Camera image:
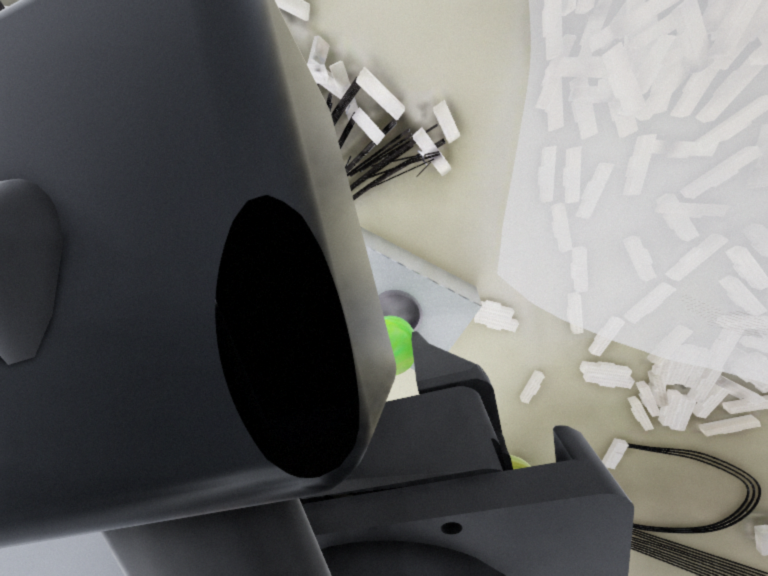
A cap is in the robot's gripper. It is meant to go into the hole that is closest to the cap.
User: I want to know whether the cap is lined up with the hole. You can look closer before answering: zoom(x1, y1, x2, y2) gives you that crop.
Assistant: zoom(330, 260, 450, 380)
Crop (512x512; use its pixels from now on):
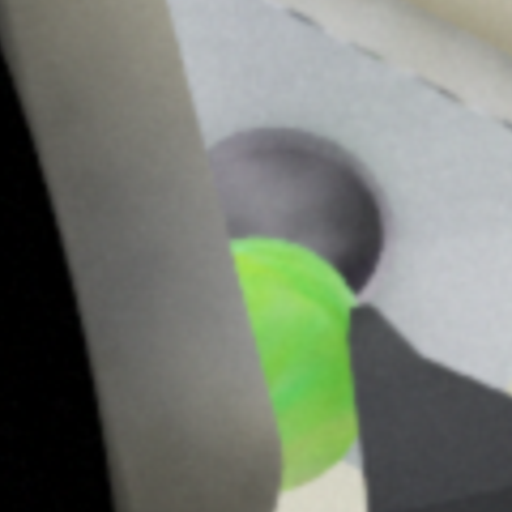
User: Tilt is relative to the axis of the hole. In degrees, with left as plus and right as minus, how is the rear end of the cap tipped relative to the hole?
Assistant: -5°
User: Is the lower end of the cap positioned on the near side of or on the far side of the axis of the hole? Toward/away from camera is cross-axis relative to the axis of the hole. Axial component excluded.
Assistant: Far side
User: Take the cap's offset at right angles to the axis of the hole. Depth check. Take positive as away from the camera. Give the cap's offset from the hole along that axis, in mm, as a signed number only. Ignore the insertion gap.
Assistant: +8
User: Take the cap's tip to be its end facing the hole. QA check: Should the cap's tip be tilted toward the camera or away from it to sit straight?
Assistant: The tip should be tilted 10° toward the camera.
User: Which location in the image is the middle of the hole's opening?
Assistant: (282, 231)
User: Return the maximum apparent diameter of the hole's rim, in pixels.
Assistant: 202
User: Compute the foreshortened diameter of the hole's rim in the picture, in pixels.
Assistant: 175
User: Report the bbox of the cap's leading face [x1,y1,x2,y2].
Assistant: [157, 236, 362, 426]
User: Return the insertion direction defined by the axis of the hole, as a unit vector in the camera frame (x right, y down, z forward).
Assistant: [0.20, -0.38, 0.90]
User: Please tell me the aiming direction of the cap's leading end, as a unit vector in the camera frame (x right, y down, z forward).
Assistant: [0.07, -0.24, 0.97]
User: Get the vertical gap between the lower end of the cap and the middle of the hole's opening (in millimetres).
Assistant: 17
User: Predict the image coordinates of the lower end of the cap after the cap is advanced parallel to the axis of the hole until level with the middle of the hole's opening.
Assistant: (278, 274)
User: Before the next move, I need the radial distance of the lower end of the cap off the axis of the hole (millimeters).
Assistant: 8
